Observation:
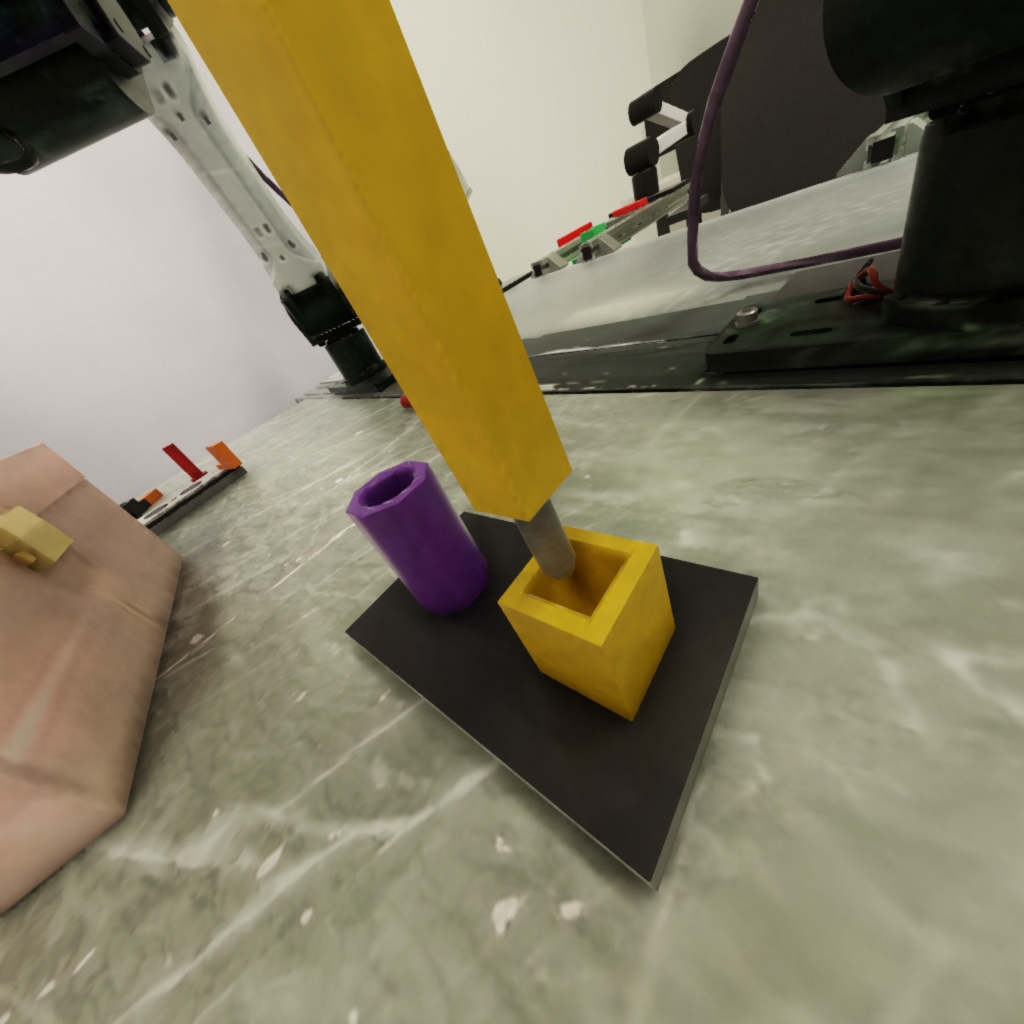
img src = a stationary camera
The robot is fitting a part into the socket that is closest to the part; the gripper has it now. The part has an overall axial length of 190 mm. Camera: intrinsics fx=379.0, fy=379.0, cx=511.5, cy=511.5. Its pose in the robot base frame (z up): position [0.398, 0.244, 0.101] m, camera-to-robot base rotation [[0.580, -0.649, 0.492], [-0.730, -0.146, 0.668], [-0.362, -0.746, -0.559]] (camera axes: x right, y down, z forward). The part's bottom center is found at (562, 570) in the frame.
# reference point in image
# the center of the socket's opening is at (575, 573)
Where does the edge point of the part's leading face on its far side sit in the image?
(558, 560)
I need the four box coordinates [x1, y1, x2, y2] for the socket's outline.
[523, 539, 628, 617]
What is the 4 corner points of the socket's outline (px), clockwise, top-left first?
(563, 539), (628, 554), (590, 617), (523, 592)
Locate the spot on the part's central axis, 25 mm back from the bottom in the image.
(516, 478)
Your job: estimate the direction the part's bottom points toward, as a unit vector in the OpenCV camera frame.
[0.40, 0.74, 0.54]
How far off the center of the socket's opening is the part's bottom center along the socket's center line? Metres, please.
0.0012 m
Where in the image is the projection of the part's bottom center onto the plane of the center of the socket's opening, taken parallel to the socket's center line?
(563, 574)
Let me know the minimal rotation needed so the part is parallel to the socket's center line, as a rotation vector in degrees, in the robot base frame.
[2, 1, 0]
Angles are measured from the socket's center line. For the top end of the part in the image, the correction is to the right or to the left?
right
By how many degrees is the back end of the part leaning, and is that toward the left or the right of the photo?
2°, toward the left.
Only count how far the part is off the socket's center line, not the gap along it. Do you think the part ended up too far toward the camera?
No
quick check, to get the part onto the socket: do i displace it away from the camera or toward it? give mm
toward the camera, 1.2 mm
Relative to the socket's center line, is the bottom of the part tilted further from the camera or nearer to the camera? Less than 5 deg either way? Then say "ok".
ok
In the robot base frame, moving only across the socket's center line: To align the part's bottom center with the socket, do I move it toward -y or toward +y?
-y
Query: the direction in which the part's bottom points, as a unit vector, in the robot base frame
[0.01, -0.04, -1.00]
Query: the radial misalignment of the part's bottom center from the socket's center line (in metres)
0.0026
